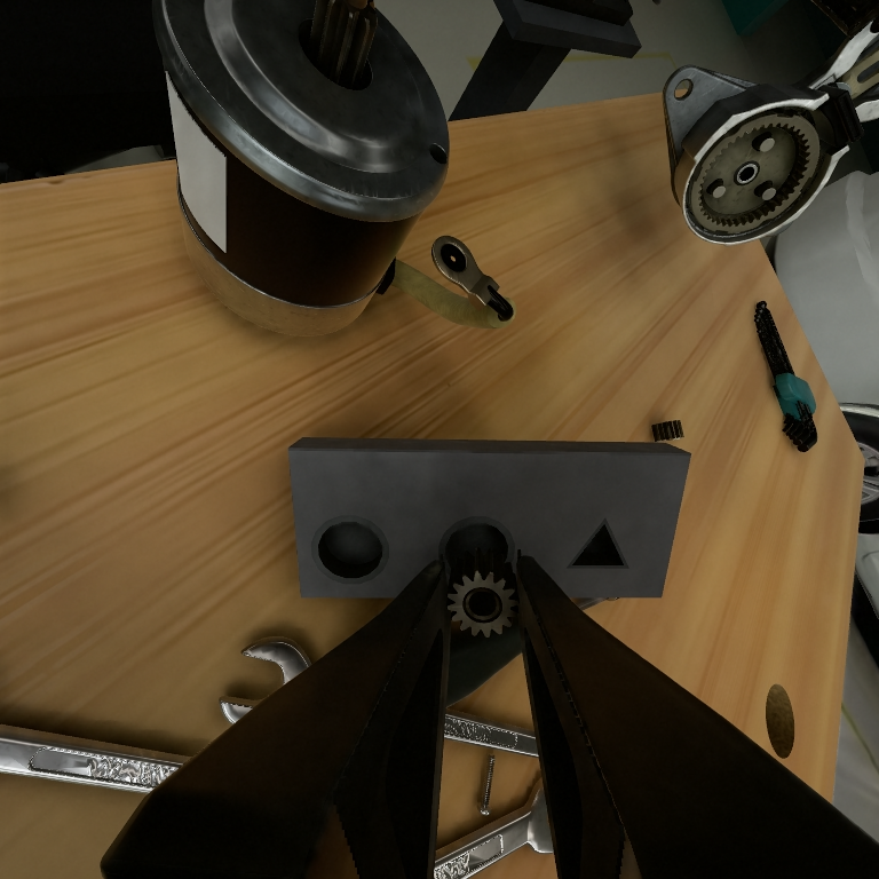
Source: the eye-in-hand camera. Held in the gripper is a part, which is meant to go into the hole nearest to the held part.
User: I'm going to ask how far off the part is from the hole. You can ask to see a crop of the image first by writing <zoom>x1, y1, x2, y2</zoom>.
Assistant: <zoom>390, 500, 560, 670</zoom>
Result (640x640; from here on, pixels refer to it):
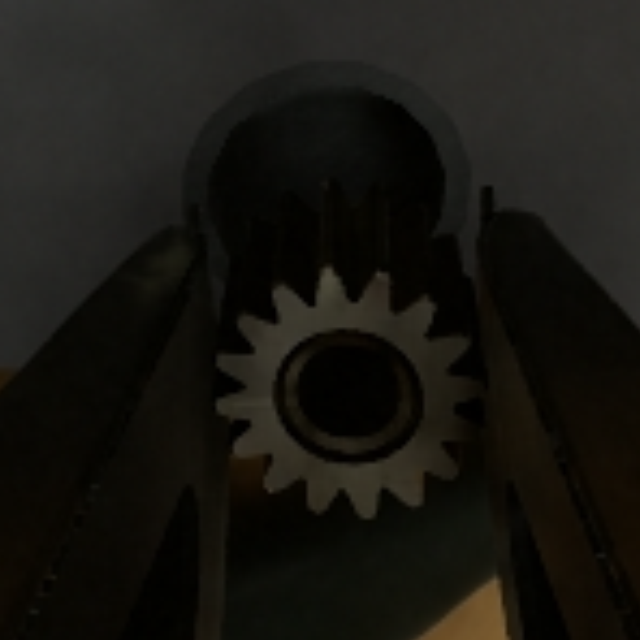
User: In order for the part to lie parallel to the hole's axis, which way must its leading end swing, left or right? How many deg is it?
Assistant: 7° left
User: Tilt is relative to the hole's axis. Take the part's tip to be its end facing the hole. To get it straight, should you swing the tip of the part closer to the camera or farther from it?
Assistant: closer
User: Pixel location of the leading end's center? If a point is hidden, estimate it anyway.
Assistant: [348, 290]
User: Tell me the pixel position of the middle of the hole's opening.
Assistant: [326, 193]
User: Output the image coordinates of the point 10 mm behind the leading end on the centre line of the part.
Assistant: [348, 370]
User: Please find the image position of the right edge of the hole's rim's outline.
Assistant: [443, 167]
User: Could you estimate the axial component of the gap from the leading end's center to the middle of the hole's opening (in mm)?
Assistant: 13.3
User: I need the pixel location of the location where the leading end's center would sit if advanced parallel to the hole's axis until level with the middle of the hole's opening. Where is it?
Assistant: [326, 193]
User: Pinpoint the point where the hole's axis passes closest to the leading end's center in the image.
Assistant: [349, 290]
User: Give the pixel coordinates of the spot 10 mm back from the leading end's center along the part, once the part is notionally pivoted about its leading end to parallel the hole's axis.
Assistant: [369, 380]
